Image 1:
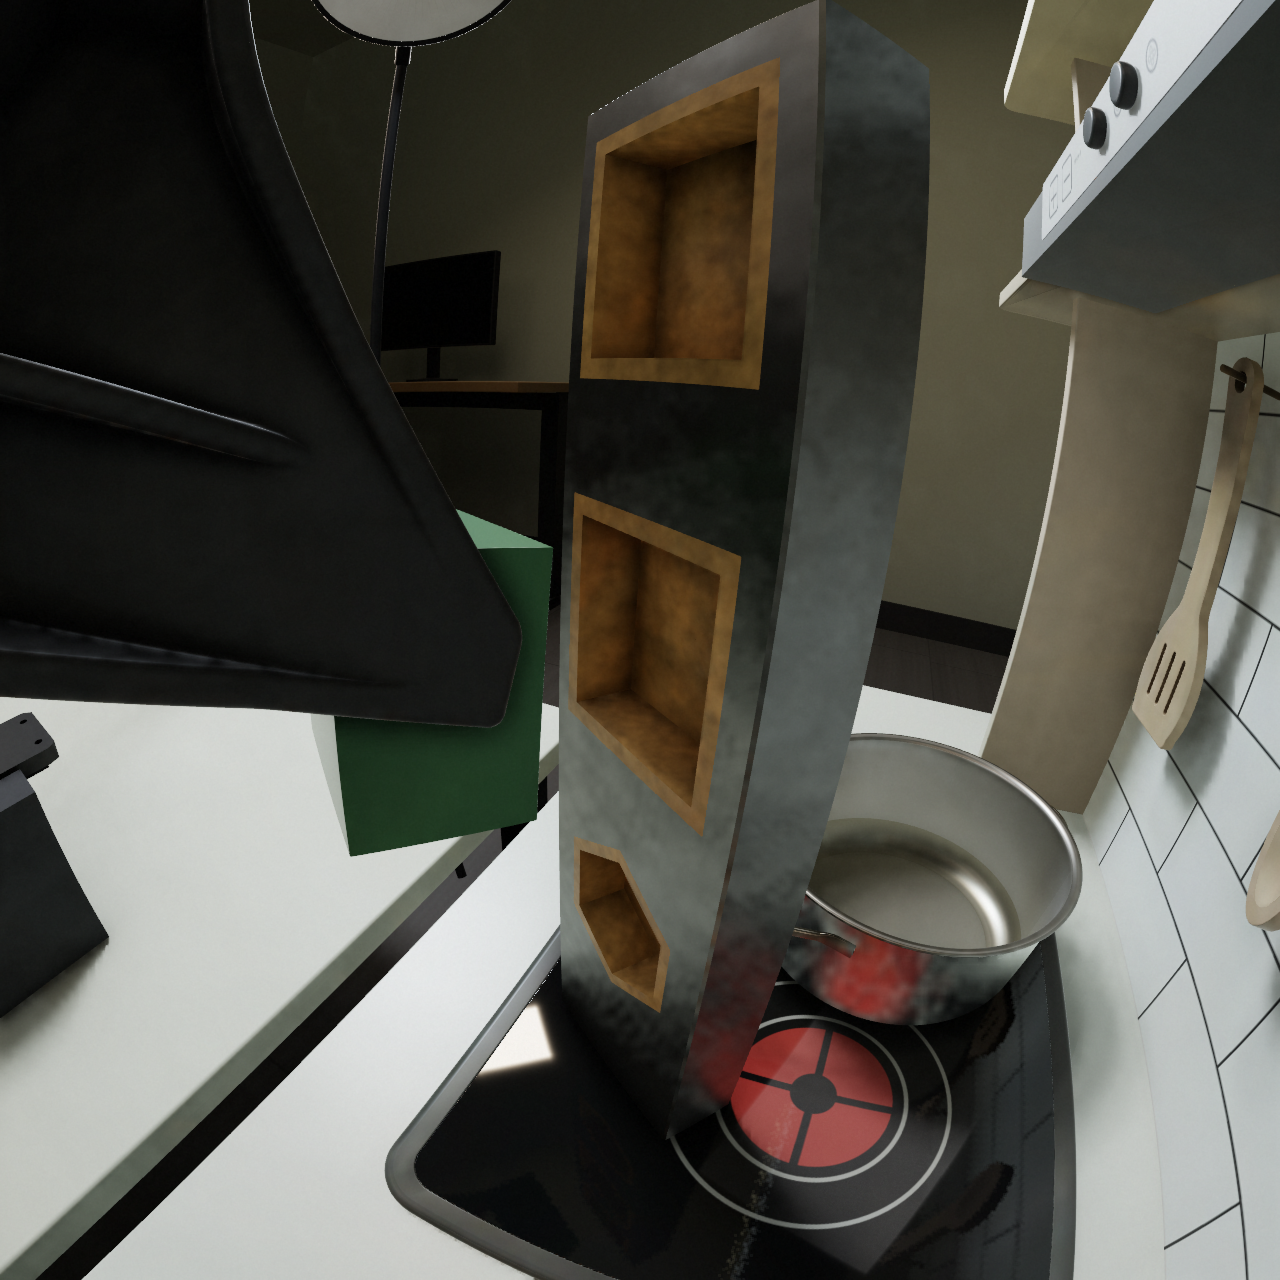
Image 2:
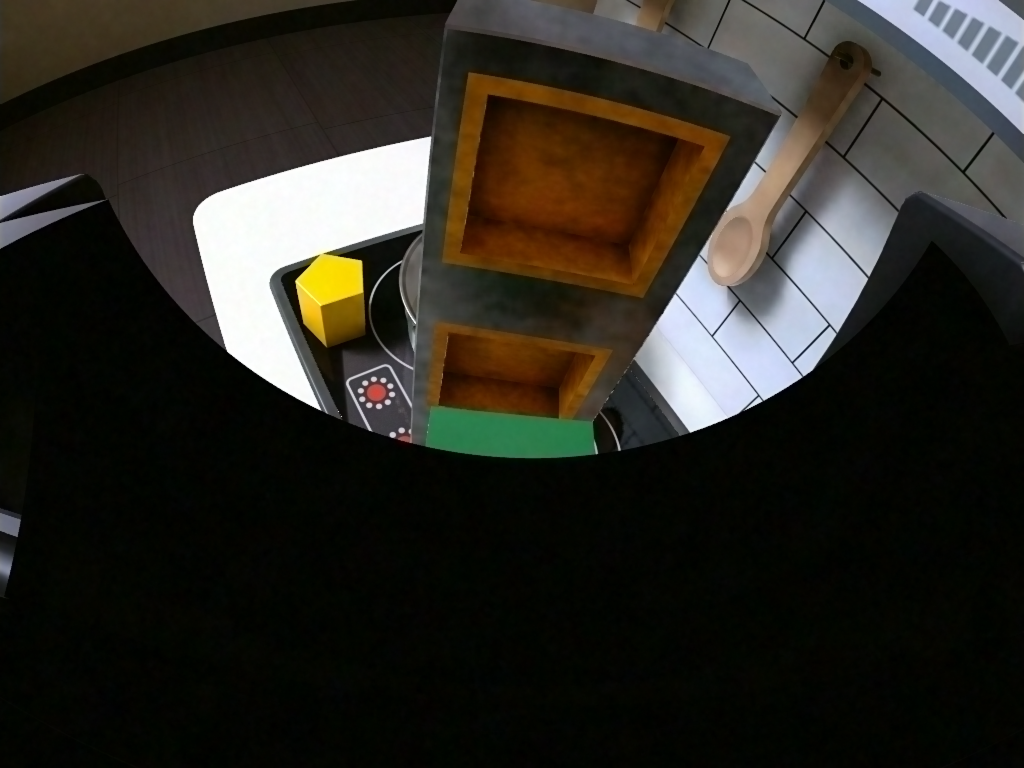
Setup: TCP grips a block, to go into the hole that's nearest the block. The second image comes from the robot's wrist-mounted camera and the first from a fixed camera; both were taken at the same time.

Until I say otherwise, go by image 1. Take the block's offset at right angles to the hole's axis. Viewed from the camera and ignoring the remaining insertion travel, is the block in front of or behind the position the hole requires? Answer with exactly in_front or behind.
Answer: in_front
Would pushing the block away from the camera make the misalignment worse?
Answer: No
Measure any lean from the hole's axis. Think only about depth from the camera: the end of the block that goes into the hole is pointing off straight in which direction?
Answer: Away from the camera
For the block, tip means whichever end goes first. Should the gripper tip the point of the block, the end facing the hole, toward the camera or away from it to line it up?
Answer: Toward the camera
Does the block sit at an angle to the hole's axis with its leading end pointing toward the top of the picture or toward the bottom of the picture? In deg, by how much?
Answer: 4.5° down
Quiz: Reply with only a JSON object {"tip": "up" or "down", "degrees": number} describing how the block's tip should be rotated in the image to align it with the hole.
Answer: {"tip": "up", "degrees": 4.5}
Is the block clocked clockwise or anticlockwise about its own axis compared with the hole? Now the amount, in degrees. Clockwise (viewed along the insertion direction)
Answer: 3.7° anticlockwise
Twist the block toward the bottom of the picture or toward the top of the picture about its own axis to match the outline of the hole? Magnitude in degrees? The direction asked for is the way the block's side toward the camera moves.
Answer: 3.7° down
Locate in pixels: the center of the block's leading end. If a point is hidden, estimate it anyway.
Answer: (489, 648)
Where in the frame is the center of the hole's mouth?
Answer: (633, 651)
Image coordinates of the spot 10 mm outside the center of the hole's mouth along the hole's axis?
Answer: (580, 662)
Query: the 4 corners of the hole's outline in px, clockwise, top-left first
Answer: (582, 514), (720, 575), (691, 807), (576, 701)
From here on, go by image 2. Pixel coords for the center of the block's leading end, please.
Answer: (504, 454)
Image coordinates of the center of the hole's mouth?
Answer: (510, 382)
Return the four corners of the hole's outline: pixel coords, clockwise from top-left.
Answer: (448, 332), (595, 355), (558, 422), (438, 405)
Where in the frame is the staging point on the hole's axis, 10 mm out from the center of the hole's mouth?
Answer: (508, 412)
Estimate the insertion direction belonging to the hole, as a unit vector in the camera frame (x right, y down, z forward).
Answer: [0.06, -0.84, 0.54]
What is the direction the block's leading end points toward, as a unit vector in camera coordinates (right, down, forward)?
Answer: [0.03, -0.79, 0.61]
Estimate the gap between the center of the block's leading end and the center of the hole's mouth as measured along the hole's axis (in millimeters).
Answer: 25
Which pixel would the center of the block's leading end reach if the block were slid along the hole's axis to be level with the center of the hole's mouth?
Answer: (509, 373)
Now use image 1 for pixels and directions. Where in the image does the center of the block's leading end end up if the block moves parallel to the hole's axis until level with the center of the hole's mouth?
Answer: (632, 623)
